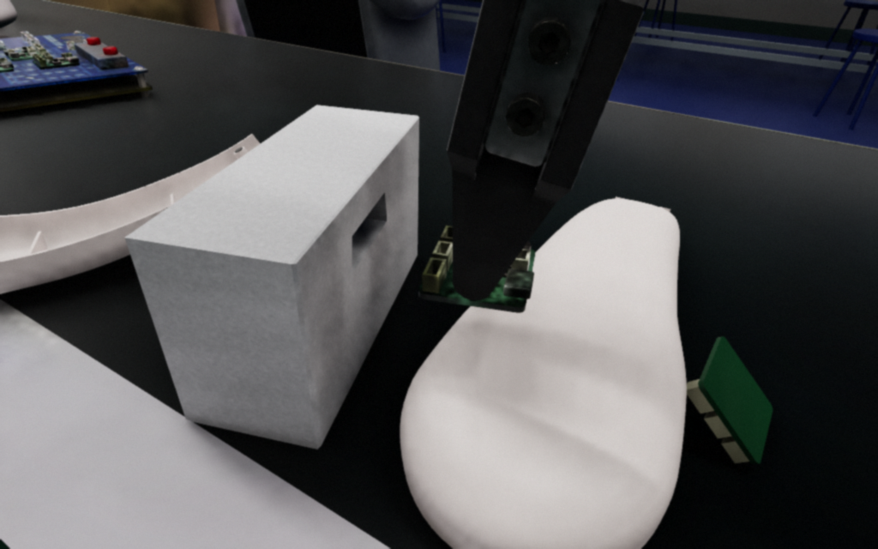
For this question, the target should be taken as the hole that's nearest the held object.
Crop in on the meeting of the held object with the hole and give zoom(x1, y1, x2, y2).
zoom(220, 0, 630, 410)
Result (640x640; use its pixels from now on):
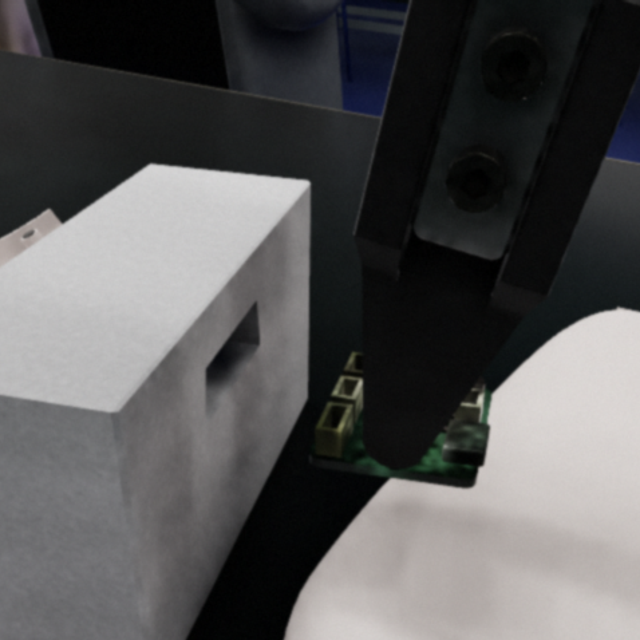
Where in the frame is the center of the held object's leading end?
(328, 403)
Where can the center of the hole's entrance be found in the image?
(234, 357)
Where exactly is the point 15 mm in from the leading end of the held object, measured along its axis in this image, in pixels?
(429, 416)
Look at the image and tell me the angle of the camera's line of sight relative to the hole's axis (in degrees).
72.4
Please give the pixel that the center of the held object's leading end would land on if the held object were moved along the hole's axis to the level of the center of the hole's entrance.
(194, 382)
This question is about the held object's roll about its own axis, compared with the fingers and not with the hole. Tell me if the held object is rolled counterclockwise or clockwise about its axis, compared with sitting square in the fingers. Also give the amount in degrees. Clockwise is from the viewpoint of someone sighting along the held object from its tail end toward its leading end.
0.8° counterclockwise
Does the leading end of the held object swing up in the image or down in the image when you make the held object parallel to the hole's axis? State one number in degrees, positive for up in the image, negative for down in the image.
1.2
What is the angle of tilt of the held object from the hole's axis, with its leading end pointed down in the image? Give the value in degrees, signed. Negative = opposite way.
1.2
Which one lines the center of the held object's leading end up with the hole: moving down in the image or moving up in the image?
Up
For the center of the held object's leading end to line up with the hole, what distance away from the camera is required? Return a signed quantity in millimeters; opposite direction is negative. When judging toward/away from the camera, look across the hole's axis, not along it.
17.8
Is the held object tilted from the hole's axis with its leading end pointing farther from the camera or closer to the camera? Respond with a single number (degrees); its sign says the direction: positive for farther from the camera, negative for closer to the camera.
1.7
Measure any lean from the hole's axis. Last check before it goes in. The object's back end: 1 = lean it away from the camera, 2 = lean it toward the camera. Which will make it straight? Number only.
1
